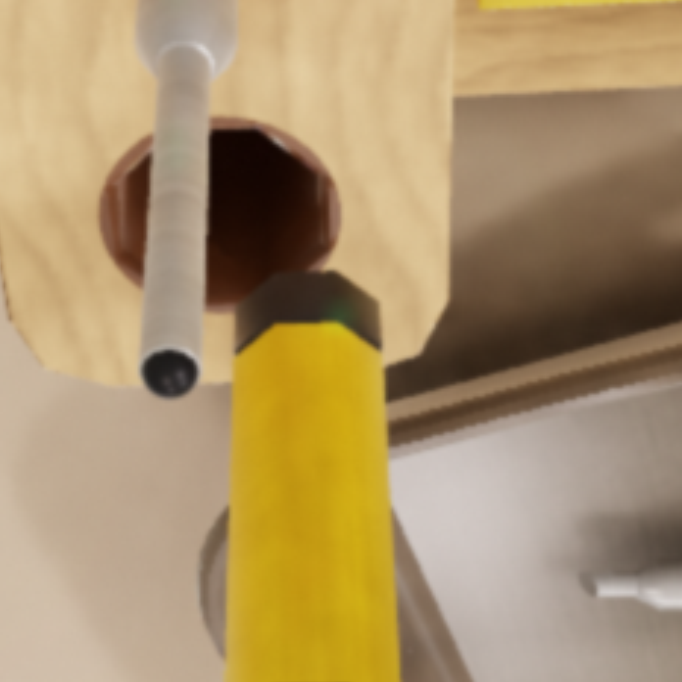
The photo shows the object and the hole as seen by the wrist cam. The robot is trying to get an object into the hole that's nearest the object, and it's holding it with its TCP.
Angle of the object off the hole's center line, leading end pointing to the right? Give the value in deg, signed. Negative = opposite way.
0.6

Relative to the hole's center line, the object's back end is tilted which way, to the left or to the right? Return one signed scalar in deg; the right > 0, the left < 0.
-0.6
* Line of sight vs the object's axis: 40.9 degrees
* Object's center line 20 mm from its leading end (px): (310, 476)
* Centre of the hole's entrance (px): (219, 218)

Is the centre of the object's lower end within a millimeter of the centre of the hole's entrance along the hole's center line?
No
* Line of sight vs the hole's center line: 36.0 degrees

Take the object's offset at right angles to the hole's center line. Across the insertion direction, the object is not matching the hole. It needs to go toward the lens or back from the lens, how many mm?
Back from the lens, 4.0 mm.

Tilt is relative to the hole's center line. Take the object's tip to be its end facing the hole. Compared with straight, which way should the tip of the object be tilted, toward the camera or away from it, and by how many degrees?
Away from the camera, 2.0°

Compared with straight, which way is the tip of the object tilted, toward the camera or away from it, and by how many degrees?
Toward the camera, 2.0°
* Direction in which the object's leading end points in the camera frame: [0.04, -0.69, 0.73]
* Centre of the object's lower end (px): (307, 319)
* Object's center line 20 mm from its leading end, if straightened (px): (312, 470)
